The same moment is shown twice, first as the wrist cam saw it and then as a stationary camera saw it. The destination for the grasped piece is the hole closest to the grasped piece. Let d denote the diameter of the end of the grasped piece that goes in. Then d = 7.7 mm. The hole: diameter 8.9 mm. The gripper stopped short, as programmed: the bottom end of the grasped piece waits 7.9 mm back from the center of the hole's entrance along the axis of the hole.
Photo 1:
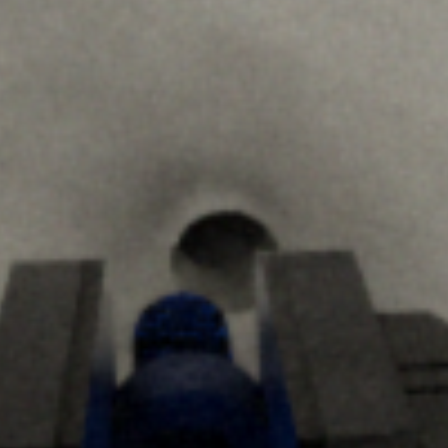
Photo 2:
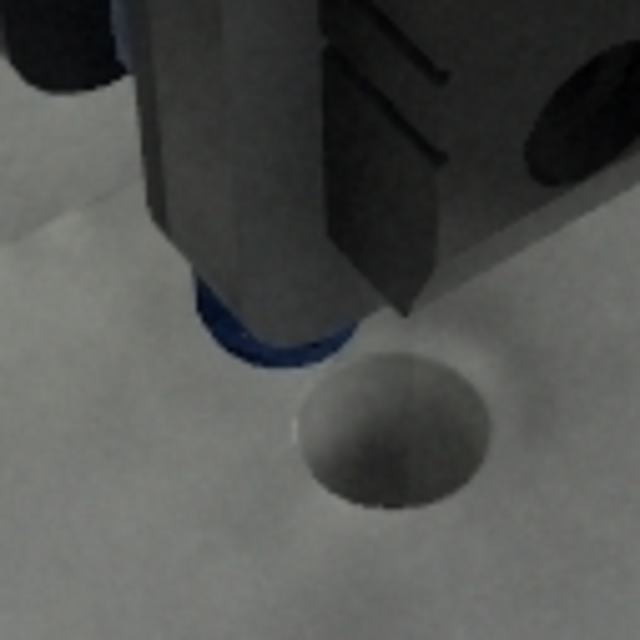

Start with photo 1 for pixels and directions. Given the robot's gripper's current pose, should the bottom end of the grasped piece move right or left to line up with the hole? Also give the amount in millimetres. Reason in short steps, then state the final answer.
Leading end at [181, 337], hole at [225, 264]
Gap along the axis ≈ 7.9 mm
Pushed straight in, it lands at [178, 305]
Its miss has a component of 52.4 px left
Scale that way ≈ 11.9 px/mm
Offset = 52.4 / 11.9 = 4.4 mm
Final answer: 4.4 mm right
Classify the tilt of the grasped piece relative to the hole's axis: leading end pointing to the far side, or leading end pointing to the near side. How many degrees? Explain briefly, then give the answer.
If it were straight, the grasped piece would be seen about 20° from end-on
It's seen about 21° from end-on
Its tail end leans 21 - 20 = 1° to the far side, so its leading end points to the near side
Final answer: 1 degree to the near side
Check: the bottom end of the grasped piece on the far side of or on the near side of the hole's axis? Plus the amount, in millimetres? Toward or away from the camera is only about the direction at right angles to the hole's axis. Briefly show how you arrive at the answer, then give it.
Photo 1: leading end at [181, 337], hole at [225, 264]
Photo 2: leading end at [279, 302], hole at [392, 427]
Let g be the gap along the axis, d the offset away from photo 1's camera, and s the offset to the right in photo 1
s ≈ -4.4 mm
In photo 1 it looks 5.1 mm out along the axis: 0.31 g + 0.95 d + 0.04 s = 5.1
In photo 2 it looks 5.7 mm out along the axis: 0.58 g - 0.53 d - 0.61 s = 5.7
Solving: g = 7.9 mm, d = 3.0 mm
Final answer: 3.0 mm to the far side
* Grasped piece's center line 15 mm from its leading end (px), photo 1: [187, 408]
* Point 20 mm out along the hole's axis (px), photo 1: [239, 347]
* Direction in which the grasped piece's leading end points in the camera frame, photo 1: [-0.05, -0.37, 0.93]
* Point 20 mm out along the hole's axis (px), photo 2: [392, 153]
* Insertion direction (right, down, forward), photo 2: [0.09, 0.60, 0.80]
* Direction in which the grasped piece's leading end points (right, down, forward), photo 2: [0.10, 0.59, 0.80]
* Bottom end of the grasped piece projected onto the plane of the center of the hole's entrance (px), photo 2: [284, 403]
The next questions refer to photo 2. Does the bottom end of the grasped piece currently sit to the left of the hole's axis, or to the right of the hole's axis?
Left
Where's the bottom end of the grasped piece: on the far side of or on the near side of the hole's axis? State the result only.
Far side
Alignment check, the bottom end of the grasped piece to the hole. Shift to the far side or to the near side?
Near side
